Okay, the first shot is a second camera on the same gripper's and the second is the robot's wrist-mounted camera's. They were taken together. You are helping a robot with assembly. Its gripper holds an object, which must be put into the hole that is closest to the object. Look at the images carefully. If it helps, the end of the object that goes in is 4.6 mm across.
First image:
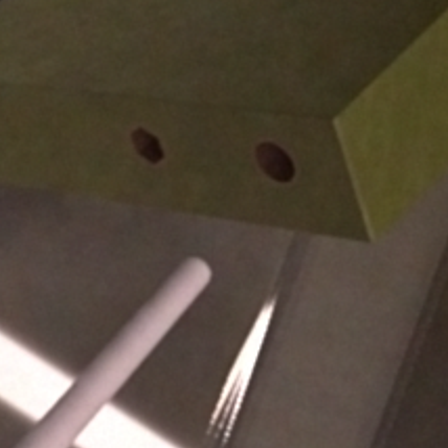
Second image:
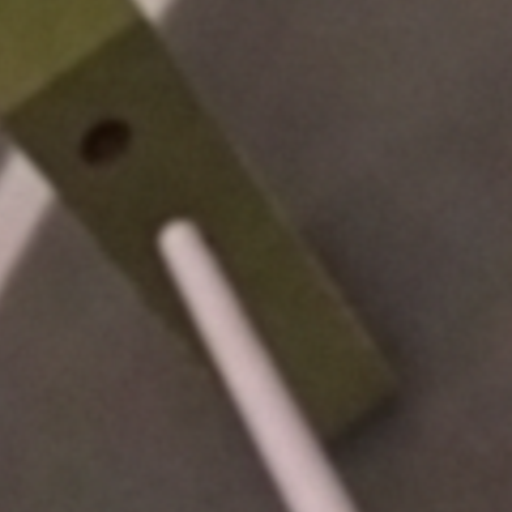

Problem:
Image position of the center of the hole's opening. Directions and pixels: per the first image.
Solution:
[274, 162]
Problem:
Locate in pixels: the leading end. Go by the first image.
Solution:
[199, 267]
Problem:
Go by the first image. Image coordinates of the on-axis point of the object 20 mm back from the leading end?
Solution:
[118, 359]
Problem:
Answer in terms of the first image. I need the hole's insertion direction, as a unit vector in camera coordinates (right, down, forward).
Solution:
[0.67, -0.66, 0.35]
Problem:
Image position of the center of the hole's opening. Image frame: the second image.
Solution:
[105, 142]
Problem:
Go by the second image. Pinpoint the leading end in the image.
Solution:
[177, 234]
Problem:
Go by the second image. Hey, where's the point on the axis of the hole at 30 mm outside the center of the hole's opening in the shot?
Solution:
[216, 313]
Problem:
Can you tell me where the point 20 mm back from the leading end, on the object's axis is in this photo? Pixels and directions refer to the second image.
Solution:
[236, 347]
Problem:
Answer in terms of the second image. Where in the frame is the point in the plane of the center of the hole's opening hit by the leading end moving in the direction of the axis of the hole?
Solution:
[101, 118]
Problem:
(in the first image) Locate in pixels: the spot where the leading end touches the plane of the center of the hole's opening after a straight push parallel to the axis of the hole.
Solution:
[297, 172]
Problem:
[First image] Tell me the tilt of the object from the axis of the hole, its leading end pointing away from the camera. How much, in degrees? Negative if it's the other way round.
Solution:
9
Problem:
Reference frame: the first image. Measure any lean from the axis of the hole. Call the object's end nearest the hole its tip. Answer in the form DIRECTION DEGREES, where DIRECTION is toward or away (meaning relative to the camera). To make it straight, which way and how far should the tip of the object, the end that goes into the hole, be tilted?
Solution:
toward 9
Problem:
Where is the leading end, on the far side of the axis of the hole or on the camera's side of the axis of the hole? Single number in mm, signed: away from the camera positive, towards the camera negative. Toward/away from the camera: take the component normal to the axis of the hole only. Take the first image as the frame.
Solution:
-2
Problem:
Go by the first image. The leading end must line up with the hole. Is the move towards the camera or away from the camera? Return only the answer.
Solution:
Away
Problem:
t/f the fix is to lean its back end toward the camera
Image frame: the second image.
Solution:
false
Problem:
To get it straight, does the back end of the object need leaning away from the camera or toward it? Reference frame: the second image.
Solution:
Away from the camera
